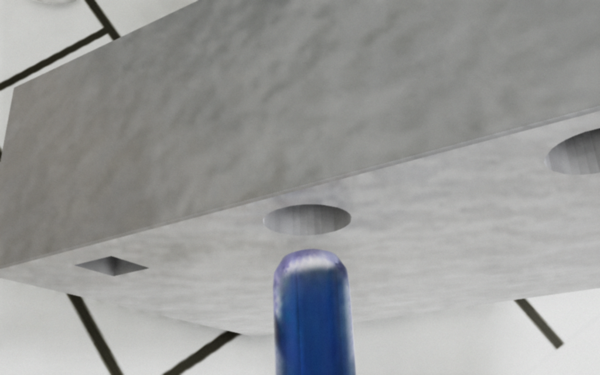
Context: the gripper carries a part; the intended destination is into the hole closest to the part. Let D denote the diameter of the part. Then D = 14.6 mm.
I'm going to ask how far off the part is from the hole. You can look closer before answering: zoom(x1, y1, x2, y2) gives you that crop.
zoom(190, 105, 460, 375)
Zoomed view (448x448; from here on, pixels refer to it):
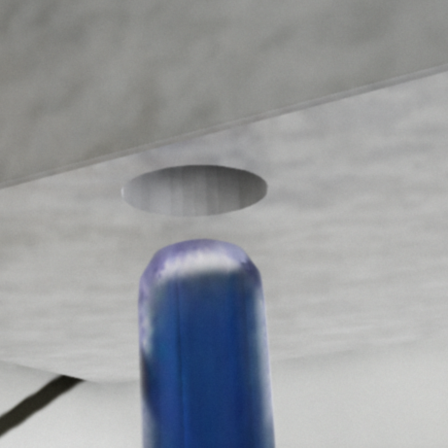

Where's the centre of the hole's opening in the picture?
[194, 192]

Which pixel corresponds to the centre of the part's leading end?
[198, 247]

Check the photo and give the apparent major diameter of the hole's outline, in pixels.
145 px

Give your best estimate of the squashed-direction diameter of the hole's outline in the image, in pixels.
51 px

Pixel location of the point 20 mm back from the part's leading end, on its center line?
[207, 420]

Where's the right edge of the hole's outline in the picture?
[268, 189]

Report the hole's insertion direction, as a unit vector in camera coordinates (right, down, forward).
[-0.03, -0.92, 0.40]

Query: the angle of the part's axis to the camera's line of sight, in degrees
69.0°

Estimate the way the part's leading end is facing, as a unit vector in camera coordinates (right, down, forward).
[-0.04, -0.89, 0.46]

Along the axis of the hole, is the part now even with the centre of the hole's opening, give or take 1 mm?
no

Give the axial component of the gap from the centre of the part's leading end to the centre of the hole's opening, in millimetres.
3.5 mm

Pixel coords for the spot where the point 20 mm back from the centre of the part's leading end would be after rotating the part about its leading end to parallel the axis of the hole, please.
[205, 423]

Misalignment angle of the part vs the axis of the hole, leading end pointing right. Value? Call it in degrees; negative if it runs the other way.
-0.7

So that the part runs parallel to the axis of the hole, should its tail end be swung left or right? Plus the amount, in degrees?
left, 0.7°

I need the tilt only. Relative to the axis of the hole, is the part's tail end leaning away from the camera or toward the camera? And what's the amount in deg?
toward, 3.8°

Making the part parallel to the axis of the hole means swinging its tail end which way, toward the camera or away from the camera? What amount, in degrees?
away, 3.8°

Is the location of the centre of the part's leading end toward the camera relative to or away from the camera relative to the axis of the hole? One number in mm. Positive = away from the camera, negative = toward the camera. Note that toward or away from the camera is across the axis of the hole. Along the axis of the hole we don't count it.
+9.1
